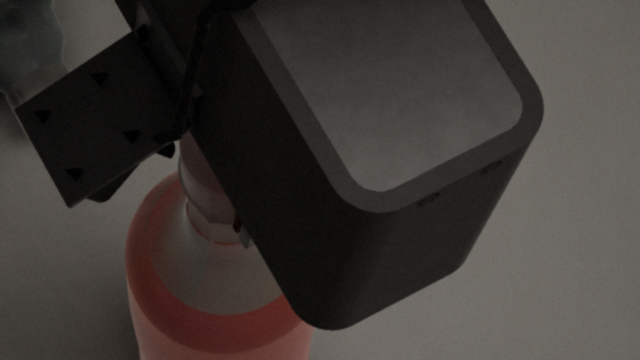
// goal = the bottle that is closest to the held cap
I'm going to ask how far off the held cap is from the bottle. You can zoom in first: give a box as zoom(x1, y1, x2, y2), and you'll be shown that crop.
zoom(140, 90, 340, 290)
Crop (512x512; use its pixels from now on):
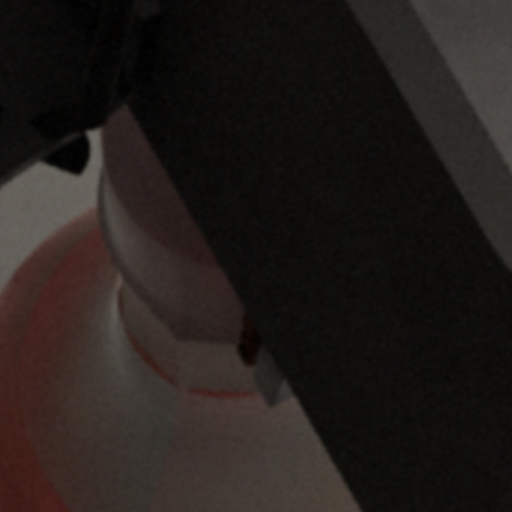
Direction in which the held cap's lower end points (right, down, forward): [-0.03, 0.30, 0.95]
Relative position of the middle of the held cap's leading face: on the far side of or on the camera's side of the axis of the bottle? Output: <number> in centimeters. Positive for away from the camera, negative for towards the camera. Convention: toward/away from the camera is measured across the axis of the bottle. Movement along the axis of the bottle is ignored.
-0.02
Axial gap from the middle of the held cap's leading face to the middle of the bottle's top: 1.72 cm
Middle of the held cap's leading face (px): (246, 198)
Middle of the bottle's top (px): (228, 244)
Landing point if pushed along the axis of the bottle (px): (246, 246)
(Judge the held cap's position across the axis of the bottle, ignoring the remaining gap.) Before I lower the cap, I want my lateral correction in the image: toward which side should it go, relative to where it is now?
The left.
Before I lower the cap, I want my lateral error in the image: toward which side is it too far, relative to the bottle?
The right.
